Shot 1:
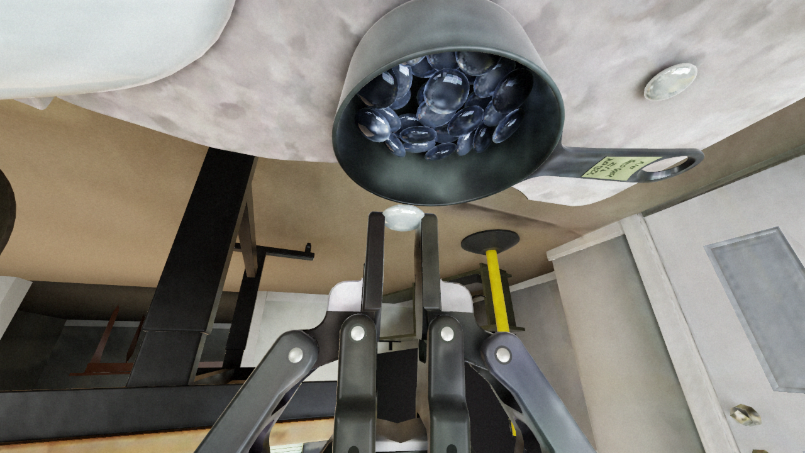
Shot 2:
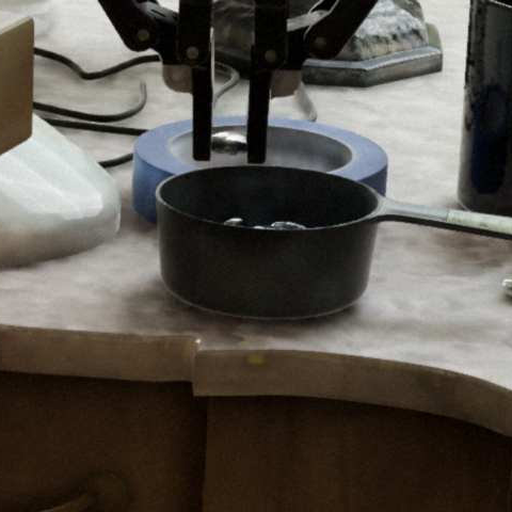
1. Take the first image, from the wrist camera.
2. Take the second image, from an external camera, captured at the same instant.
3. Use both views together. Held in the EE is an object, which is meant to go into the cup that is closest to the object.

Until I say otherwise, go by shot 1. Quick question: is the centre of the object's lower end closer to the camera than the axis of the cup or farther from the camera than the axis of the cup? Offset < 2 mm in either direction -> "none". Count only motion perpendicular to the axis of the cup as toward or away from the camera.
Farther

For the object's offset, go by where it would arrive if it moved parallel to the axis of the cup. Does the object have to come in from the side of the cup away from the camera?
Yes

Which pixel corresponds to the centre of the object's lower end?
(403, 209)

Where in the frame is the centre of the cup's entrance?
(443, 153)

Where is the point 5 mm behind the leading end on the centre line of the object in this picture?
(403, 221)

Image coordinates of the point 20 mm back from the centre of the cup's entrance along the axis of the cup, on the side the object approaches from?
(447, 196)

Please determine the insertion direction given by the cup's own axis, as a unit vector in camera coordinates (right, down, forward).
[-0.01, -0.90, 0.43]

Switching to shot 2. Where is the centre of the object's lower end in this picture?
(230, 153)

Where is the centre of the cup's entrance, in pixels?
(269, 196)

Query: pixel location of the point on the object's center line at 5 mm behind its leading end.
(231, 140)

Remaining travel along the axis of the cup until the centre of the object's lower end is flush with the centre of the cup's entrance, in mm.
19.8 mm

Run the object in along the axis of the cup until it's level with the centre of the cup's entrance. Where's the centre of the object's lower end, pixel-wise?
(227, 203)

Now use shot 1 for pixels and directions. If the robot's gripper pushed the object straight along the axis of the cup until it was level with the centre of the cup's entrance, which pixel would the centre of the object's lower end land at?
(402, 170)
